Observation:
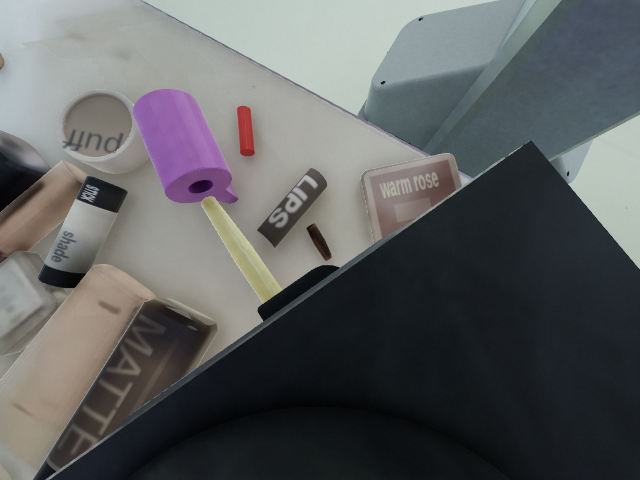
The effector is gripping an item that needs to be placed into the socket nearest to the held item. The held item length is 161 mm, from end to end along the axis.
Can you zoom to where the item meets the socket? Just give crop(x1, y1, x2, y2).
crop(140, 160, 280, 300)
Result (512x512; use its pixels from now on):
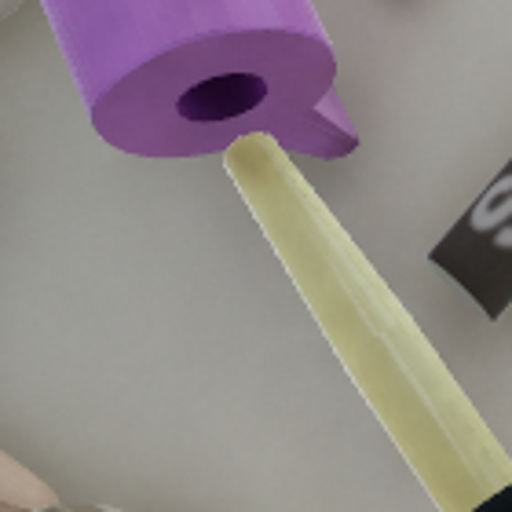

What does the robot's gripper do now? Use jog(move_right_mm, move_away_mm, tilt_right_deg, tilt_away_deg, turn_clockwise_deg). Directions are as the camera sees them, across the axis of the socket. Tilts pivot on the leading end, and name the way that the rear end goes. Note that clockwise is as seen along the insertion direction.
jog(-0.1, 3.2, -10, 1, 0)

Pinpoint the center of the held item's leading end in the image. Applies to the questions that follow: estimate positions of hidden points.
(244, 145)

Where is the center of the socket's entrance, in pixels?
(223, 98)

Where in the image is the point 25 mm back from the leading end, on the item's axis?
(351, 297)

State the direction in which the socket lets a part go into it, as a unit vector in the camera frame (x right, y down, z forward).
[-0.44, -0.89, 0.14]

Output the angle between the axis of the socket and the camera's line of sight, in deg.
62.5°

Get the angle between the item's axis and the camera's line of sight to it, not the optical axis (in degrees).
64.9°

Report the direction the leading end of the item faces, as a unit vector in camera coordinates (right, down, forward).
[-0.59, -0.80, 0.09]

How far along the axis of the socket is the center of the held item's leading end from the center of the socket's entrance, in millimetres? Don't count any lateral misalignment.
8.9 mm

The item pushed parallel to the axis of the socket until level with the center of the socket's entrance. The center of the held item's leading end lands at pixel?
(218, 87)

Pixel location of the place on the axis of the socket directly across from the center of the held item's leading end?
(248, 155)
